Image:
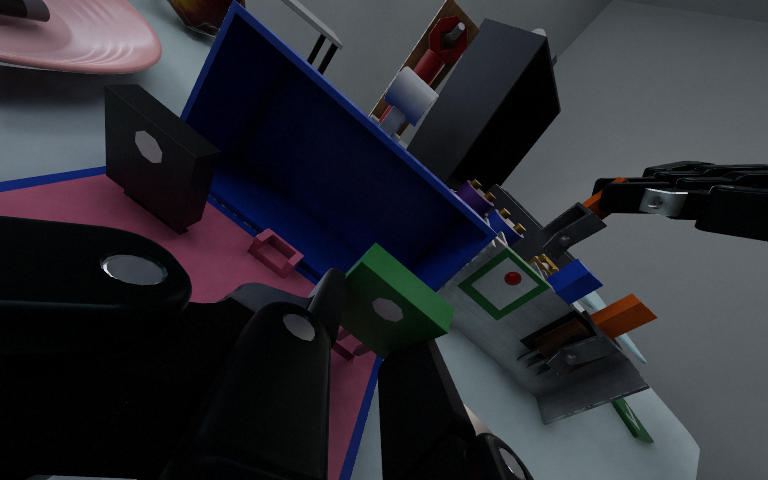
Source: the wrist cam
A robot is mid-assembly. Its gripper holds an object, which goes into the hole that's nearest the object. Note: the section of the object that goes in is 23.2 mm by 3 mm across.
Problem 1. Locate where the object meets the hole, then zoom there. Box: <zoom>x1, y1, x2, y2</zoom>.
<zoom>290, 200, 490, 400</zoom>
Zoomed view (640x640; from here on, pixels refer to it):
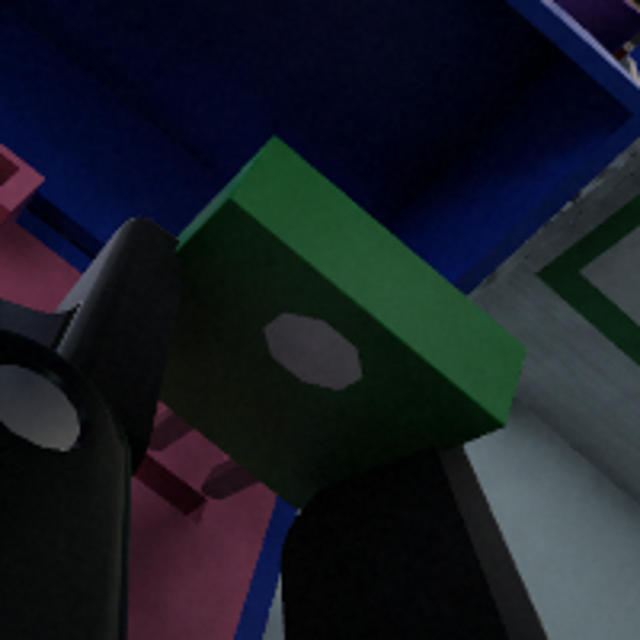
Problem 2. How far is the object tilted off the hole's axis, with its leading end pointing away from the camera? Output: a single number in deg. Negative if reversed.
+15
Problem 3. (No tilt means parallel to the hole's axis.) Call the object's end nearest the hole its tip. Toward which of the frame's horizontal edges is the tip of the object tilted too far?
Toward the top edge
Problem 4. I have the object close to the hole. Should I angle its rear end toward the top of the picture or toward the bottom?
Top
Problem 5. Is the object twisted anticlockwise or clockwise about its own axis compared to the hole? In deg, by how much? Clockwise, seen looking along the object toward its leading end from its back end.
Clockwise, 2°
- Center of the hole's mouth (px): (129, 456)
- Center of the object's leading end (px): (145, 443)
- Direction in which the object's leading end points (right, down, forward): [-0.51, 0.52, 0.69]
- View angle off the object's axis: 26°
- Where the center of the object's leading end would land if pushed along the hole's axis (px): (132, 454)
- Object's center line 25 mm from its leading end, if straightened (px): (257, 340)
